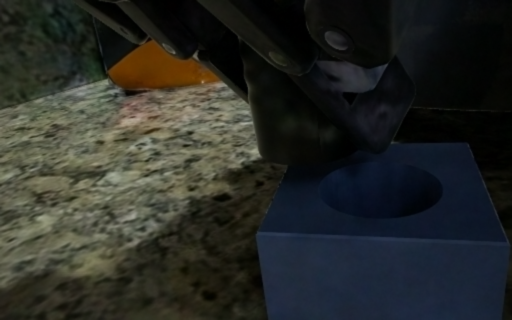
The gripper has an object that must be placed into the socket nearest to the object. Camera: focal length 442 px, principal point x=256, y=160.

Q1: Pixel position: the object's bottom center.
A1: x=311, y=140
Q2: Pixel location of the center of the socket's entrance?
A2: x=378, y=186
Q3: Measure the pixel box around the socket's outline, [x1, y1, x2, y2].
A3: [318, 161, 443, 218]
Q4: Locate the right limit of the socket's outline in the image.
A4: x=441, y=184
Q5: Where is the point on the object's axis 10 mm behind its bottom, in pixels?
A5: x=307, y=107
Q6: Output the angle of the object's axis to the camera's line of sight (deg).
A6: 66.0°
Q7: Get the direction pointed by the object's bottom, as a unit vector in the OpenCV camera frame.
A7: [0.17, 0.89, 0.43]
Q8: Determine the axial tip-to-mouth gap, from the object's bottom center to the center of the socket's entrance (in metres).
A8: 0.010 m
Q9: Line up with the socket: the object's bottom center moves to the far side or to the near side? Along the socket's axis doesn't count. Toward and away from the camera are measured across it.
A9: near side
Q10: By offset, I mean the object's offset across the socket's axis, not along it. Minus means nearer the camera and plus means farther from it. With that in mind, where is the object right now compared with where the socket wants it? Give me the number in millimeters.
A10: +11 mm
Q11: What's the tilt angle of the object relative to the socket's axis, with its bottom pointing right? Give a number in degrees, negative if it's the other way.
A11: +2.4
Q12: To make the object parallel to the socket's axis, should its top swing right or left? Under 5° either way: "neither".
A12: neither
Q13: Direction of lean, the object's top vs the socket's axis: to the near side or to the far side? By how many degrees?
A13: near side, 2.6°
